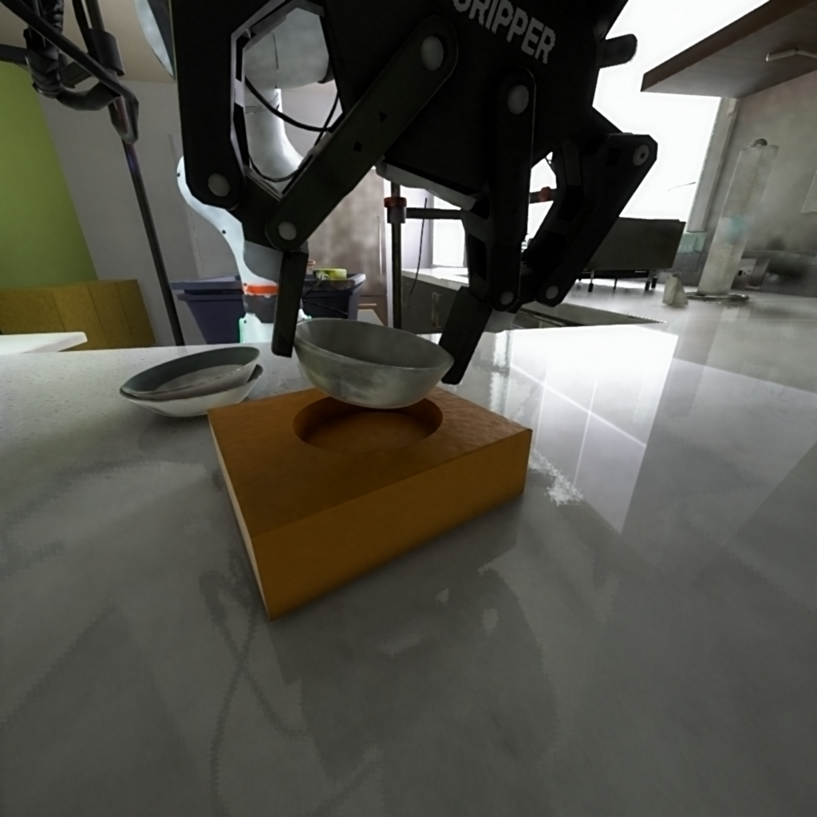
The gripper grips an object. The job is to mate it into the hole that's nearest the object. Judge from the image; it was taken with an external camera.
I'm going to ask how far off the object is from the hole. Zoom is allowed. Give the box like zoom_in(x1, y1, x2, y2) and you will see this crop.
zoom_in(230, 280, 480, 530)
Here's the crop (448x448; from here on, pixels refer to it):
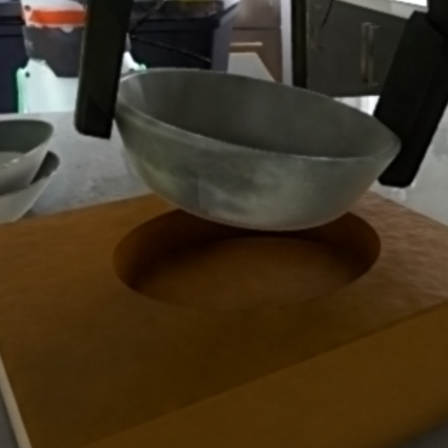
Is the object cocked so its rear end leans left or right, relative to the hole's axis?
right
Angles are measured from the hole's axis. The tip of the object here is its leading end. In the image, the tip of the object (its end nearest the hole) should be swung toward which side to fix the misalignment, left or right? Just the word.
right
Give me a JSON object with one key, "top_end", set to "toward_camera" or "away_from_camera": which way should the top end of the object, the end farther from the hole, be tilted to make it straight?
{"top_end": "away_from_camera"}
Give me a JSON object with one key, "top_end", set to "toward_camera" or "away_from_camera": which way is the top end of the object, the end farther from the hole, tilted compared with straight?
{"top_end": "toward_camera"}
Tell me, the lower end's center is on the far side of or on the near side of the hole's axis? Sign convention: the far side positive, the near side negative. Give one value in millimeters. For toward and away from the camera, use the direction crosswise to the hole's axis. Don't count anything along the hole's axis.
-0.4
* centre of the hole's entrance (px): (249, 242)
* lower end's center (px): (243, 194)
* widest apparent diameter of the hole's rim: 269 px
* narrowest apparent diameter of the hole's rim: 111 px
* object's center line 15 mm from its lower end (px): (253, 137)
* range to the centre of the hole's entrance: 16.5 cm
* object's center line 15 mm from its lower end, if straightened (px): (239, 135)
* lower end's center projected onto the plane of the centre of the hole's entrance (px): (245, 243)
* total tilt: 13 degrees
